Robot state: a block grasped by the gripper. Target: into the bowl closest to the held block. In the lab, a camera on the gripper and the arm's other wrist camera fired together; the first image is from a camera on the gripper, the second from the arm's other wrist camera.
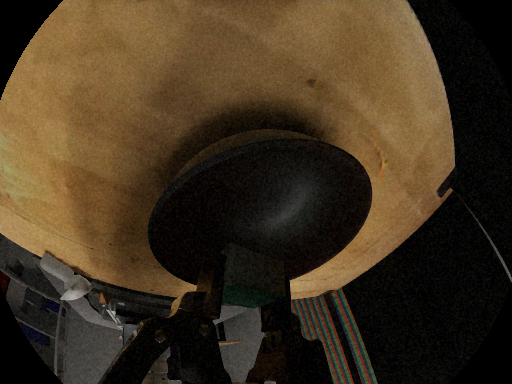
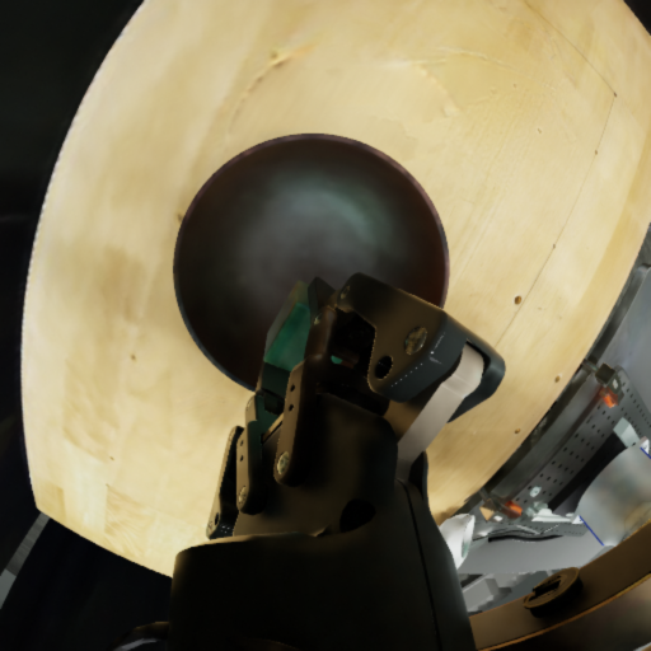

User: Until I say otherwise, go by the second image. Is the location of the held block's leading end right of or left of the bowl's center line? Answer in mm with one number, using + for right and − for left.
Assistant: -3.2
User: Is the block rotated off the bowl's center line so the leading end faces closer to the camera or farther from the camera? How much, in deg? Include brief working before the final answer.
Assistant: Leading end at [311, 319]
10 mm back along its center line: [311, 329]
If it were straight, that would be at [311, 325]
The difference has a component of 4.1 px farther from the camera
At about 1.74 px/mm, that's 4.1 / 1.74 = 2.4 mm
Its rear end leans asin(2.4 / 10) = 14° that way, so its leading end points closer to the camera
Answer: closer, 14°
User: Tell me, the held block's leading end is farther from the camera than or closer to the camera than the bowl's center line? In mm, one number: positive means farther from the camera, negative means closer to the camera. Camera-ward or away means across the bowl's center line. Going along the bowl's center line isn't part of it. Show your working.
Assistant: The second image: leading end at [311, 319], bowl at [313, 280]
The first image: leading end at [244, 262], bowl at [270, 249]
Let g be the gap along the axis, d the offset away from the second image's camera, and s the offset to the right in the second image
s ≈ -3.2 mm
In the second image it looks 21.6 mm out along the axis: 0.21 g + 0.98 d + 0.04 s = 21.6
In the first image it looks 4.1 mm out along the axis: 0.87 g - 0.09 d + 0.48 s = 4.1
Solving: g = 8.6 mm, d = 20.3 mm
Answer: 20.3
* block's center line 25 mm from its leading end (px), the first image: [241, 297]
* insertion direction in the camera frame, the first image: [-0.20, -0.65, 0.73]
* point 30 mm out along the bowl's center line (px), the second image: [314, 293]
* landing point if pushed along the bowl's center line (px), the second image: [310, 314]
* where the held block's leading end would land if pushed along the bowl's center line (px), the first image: [242, 252]
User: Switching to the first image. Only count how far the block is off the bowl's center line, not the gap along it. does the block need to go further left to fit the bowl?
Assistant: no
